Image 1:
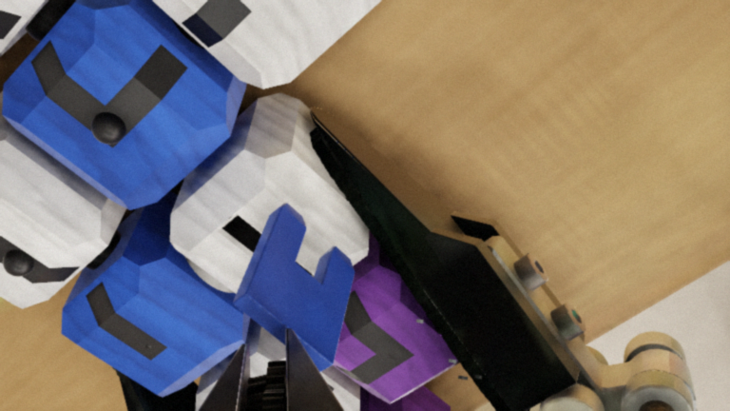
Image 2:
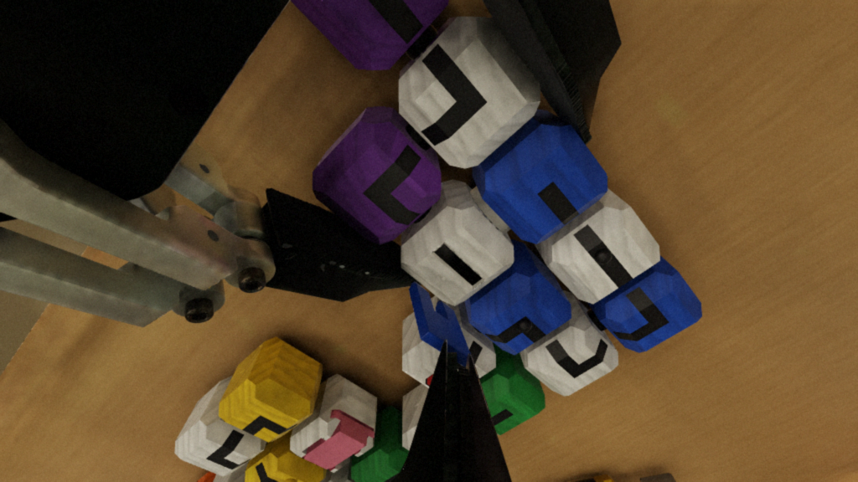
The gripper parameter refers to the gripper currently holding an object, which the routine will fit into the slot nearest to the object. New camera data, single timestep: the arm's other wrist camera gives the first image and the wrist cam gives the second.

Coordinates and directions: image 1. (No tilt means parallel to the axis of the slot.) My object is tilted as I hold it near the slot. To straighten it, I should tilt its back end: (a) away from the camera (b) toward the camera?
b

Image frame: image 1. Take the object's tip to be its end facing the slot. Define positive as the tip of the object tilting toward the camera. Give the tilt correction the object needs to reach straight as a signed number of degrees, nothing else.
-3

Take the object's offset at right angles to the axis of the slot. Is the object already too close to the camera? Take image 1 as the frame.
Yes

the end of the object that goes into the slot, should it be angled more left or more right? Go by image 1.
left

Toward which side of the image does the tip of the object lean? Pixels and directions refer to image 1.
Right

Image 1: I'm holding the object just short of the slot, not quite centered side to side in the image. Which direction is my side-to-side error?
Rightward.
